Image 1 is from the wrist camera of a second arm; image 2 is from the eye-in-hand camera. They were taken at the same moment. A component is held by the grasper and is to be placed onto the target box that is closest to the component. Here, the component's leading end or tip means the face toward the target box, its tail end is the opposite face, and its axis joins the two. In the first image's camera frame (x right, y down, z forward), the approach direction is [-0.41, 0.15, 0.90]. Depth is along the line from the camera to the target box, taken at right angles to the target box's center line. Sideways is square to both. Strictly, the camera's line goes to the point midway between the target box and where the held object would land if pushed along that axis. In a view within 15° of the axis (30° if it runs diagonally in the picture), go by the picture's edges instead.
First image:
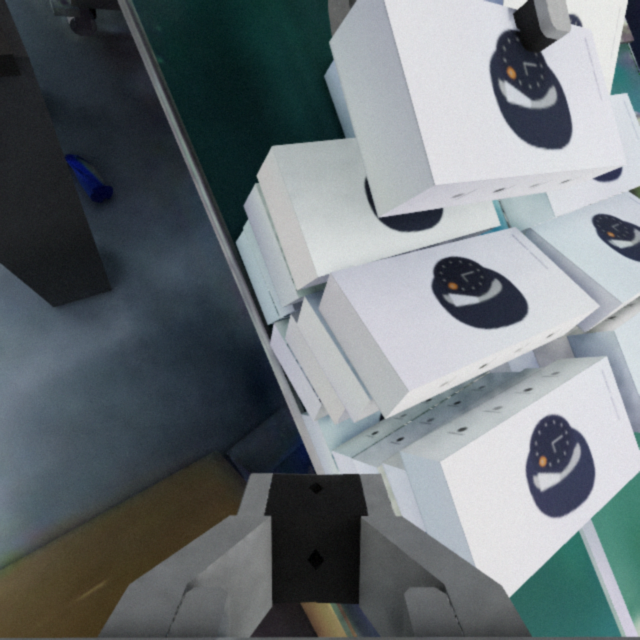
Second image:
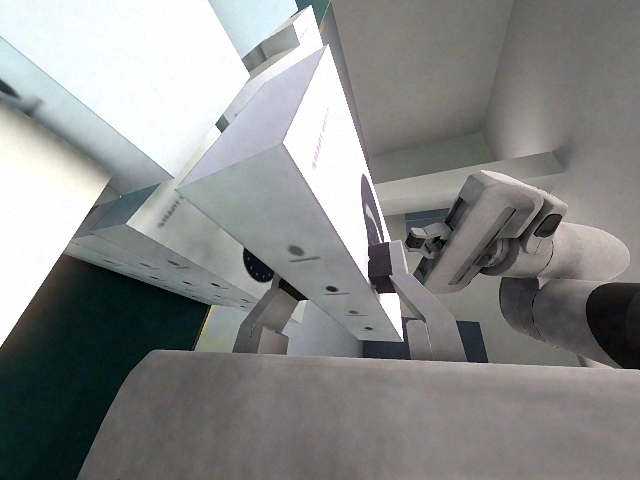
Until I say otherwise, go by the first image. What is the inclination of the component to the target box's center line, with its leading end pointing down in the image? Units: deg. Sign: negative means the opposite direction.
-4
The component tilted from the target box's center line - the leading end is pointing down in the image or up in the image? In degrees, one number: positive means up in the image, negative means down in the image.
+4
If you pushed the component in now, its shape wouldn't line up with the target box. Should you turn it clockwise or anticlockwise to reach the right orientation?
Turn it anticlockwise.
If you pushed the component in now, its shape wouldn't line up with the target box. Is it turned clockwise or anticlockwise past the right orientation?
It's turned clockwise past it.
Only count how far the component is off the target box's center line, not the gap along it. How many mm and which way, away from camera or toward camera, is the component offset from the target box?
11.3 mm away from the camera.
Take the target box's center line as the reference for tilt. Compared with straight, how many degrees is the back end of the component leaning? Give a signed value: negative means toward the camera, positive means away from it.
+2°
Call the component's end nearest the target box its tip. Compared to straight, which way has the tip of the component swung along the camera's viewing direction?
Toward the camera
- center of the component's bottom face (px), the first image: (470, 130)
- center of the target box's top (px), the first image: (402, 190)
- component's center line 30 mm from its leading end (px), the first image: (522, 95)
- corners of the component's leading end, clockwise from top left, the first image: (328, 42), (533, 70), (565, 189), (378, 217)
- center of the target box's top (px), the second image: (267, 246)
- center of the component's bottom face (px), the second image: (323, 243)
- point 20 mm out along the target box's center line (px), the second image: (289, 245)
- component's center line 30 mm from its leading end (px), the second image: (369, 235)
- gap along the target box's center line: 53.4 mm
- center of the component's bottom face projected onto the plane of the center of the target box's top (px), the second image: (257, 249)
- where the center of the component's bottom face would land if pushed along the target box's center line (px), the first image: (409, 178)
